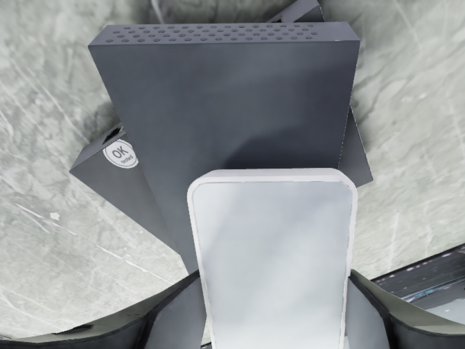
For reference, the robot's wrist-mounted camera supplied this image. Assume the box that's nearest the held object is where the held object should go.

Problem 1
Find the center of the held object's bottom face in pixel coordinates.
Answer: (277, 267)
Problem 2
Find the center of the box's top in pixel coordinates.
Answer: (248, 210)
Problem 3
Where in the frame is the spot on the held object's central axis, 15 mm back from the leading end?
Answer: (275, 281)
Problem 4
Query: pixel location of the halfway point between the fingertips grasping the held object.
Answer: (275, 265)
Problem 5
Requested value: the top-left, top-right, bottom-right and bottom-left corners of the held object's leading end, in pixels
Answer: (200, 169), (348, 167), (334, 340), (225, 341)
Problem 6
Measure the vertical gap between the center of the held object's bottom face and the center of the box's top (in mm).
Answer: 34.9 mm
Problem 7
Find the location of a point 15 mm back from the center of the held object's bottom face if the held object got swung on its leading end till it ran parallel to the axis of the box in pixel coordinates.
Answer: (279, 290)
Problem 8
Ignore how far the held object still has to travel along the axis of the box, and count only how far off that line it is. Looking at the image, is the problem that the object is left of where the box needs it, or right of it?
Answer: It's right of it.
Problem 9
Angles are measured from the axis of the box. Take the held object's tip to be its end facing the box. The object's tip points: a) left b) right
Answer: b
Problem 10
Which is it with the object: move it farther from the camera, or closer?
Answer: Move it closer to the camera, 10.3 mm.
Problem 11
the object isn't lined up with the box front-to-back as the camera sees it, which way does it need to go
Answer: forward, toward the camera
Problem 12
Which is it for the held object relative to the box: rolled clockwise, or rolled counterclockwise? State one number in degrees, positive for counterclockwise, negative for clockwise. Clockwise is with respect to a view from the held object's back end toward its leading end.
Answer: 1
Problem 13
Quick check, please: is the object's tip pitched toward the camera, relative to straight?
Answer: No
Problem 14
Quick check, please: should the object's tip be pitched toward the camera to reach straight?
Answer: Yes
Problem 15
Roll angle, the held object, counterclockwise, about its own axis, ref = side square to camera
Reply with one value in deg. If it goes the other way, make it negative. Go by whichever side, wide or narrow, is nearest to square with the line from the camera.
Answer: 7
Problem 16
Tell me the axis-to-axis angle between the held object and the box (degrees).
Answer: 27°
